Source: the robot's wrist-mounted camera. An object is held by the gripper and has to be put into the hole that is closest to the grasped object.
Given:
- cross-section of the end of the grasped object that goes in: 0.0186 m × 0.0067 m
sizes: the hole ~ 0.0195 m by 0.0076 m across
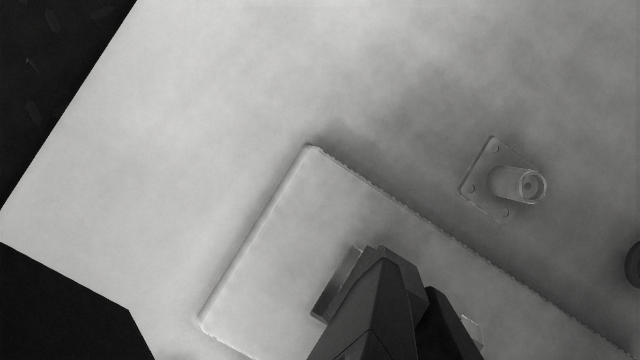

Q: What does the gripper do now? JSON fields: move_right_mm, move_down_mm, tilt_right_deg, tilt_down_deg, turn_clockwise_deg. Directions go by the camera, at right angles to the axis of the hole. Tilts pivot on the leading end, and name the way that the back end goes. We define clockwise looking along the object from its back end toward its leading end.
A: {"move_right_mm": -2.8, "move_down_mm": 0.8, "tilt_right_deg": 0, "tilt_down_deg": 0, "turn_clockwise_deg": 1}
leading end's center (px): (358, 285)
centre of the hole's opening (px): (343, 286)
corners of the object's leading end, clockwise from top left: (366, 245), (388, 258), (349, 325), (326, 312)
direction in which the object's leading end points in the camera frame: [-0.30, -0.10, 0.95]
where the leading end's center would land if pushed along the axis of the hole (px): (354, 282)
